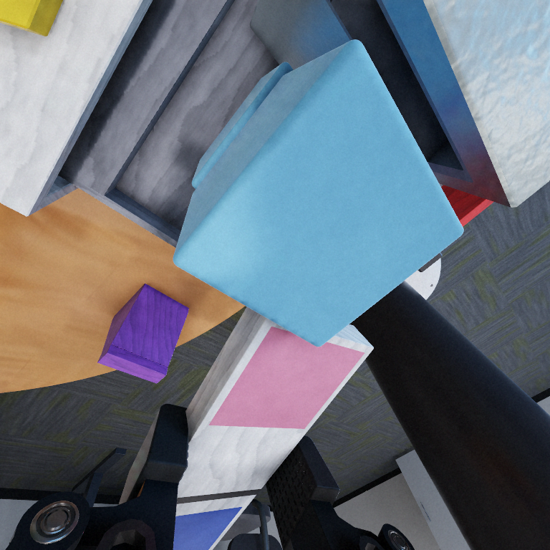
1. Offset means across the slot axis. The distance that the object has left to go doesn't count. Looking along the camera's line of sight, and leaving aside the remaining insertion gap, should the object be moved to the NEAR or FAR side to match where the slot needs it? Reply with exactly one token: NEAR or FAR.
NEAR

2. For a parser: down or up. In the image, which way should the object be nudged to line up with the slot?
up

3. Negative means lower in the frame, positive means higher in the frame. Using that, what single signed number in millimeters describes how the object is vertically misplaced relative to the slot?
-19.6 mm

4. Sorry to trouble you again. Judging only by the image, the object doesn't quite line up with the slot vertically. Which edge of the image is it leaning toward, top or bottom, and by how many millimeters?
Bottom, 19.6 mm

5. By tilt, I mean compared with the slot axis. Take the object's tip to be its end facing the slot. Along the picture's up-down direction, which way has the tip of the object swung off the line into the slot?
Upward

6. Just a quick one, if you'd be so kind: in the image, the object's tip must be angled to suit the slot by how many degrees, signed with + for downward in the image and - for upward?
+13°

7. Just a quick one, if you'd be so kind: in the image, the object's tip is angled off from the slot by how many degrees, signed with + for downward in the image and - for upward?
-13°
